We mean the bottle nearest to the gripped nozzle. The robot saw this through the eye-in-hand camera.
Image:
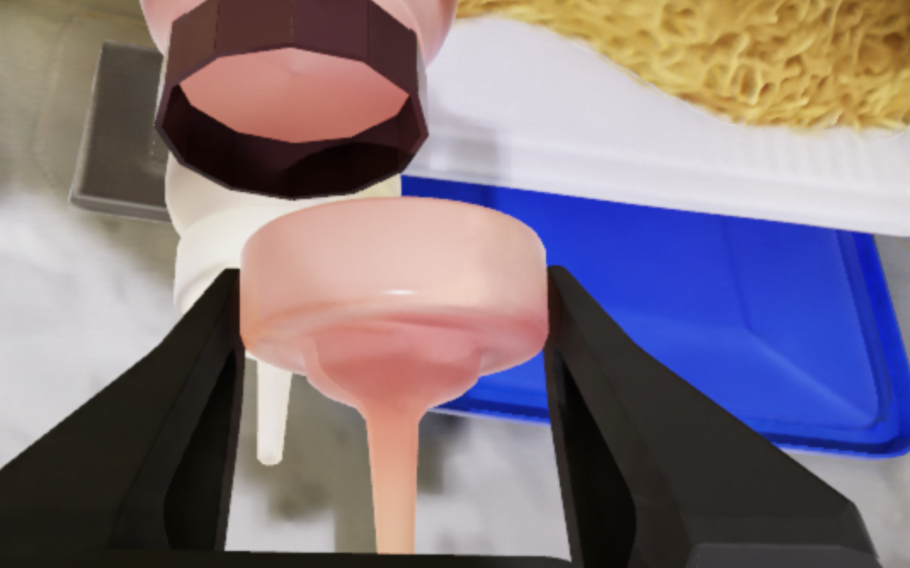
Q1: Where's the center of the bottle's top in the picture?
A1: [291, 132]
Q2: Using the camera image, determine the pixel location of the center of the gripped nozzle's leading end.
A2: [390, 256]
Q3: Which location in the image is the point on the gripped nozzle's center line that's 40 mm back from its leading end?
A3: [394, 487]
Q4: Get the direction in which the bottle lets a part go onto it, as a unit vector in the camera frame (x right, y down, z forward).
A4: [0.03, -0.86, 0.51]
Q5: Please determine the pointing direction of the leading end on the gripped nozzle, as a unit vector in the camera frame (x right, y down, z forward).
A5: [0.02, -0.92, 0.38]
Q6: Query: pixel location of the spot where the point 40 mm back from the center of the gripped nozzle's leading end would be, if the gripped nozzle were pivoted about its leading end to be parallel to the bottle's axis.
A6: [393, 480]
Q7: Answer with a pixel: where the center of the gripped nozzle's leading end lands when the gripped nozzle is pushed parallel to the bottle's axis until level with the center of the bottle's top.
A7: [389, 156]
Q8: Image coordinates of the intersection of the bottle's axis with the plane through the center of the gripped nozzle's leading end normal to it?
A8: [286, 233]
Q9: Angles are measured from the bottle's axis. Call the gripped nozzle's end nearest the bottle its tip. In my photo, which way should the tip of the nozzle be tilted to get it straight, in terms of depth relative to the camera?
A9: Away from the camera
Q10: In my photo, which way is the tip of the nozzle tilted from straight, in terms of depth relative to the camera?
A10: Toward the camera
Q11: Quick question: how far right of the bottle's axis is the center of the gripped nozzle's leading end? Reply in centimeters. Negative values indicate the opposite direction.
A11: +1.84
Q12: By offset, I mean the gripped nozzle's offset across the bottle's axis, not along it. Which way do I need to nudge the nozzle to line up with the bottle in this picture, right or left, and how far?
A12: Left, 18.4 mm
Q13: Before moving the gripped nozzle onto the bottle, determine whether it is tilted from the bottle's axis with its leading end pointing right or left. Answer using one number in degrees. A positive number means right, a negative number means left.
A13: -0.7
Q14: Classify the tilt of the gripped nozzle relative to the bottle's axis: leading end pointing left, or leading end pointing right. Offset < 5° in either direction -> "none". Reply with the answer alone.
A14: none
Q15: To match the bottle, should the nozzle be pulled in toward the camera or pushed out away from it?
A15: Pulled in
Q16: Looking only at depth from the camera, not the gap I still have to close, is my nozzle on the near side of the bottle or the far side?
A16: It's on the far side.
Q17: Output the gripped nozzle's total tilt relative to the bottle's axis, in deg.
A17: 8.0°
